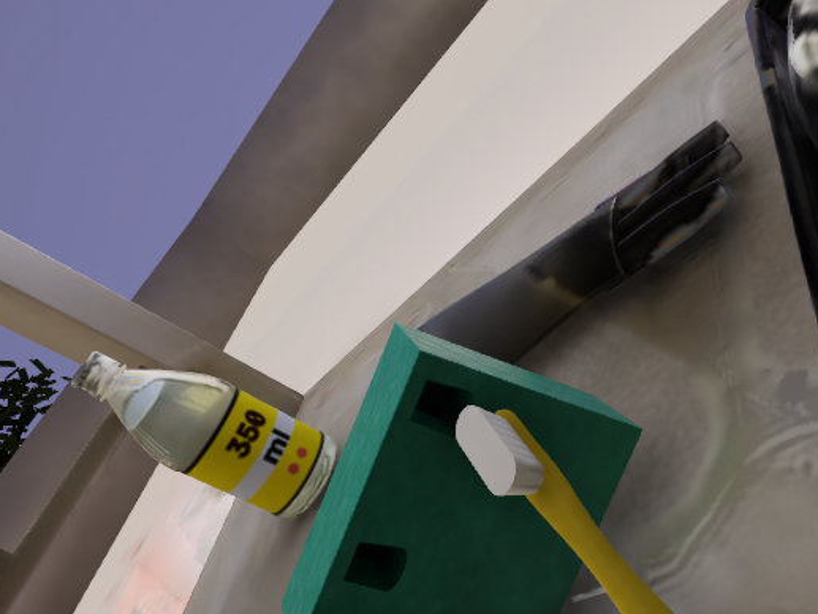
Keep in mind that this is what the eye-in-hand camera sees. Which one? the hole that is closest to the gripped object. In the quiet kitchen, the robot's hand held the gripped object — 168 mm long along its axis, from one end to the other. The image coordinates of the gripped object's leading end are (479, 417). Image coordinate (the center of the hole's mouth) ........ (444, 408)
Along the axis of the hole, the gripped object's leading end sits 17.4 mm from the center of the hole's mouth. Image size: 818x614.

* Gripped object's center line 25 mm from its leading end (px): (523, 476)
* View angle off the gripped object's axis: 44 degrees
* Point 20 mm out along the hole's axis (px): (463, 433)
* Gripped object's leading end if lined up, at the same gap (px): (460, 429)
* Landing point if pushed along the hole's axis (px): (462, 397)
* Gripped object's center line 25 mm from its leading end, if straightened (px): (511, 452)
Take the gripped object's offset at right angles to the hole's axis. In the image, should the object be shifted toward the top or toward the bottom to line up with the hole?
Toward the bottom
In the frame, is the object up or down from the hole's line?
It's up from the line in the frame.
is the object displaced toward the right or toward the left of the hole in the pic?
toward the right
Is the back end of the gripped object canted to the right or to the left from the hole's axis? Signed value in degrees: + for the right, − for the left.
8
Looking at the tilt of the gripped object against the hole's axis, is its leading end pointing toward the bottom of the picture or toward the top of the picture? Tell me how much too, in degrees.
16 degrees up
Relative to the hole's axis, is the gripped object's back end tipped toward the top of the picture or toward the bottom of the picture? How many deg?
16 degrees down
